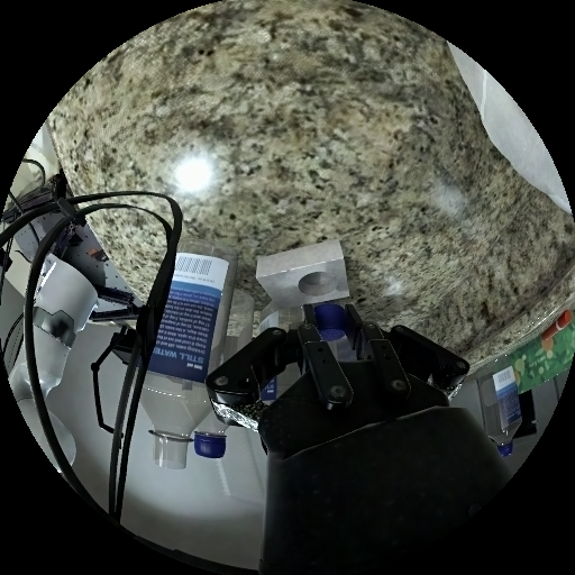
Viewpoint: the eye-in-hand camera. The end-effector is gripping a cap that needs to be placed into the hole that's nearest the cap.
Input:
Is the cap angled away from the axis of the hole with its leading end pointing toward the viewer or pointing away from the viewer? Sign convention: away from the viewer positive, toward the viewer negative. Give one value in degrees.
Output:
1
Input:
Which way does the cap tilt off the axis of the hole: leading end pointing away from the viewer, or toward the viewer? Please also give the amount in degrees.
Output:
away, 1 deg
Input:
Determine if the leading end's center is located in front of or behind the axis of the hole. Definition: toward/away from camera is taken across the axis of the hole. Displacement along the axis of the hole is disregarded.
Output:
behind
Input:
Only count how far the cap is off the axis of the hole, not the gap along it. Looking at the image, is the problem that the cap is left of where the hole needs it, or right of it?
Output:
It's right of it.
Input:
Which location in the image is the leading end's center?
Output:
(327, 312)
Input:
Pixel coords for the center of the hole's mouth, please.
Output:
(318, 284)
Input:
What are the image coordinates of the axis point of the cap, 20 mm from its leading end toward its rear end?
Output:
(328, 333)
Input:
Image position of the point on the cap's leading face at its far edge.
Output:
(327, 320)
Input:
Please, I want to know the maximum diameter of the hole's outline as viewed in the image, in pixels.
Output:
40 px
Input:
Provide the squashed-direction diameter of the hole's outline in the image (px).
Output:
24 px
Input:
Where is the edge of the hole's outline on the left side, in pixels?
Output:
(298, 287)
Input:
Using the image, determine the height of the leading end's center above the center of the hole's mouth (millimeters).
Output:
27.0 mm
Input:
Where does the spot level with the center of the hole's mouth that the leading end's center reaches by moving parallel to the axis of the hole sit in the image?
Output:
(323, 286)
